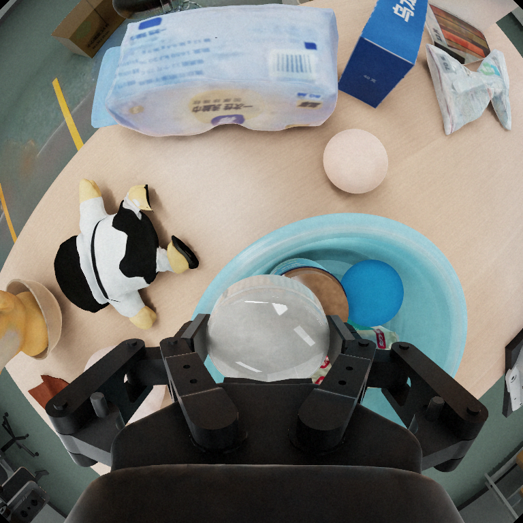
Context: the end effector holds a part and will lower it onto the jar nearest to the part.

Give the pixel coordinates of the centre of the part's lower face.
[267, 326]
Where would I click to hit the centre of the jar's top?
[308, 315]
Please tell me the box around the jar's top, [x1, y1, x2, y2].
[265, 273, 348, 352]
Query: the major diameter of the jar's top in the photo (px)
85
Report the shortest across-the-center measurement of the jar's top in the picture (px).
78
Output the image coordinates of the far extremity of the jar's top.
[314, 352]
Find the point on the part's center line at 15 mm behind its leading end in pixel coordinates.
[267, 341]
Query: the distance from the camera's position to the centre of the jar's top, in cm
18.4 cm
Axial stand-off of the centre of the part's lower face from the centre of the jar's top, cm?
2.8 cm
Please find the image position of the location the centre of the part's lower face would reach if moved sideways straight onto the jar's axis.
[314, 331]
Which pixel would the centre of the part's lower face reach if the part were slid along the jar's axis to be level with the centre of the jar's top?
[268, 311]
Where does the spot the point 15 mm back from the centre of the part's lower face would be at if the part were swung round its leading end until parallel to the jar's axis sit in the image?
[267, 337]
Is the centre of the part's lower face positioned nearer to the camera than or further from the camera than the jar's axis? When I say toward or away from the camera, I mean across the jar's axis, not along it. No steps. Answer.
Nearer
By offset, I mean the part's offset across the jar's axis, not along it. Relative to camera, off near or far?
Near
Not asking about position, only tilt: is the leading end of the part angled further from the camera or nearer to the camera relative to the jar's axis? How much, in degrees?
11° nearer
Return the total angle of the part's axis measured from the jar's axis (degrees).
11
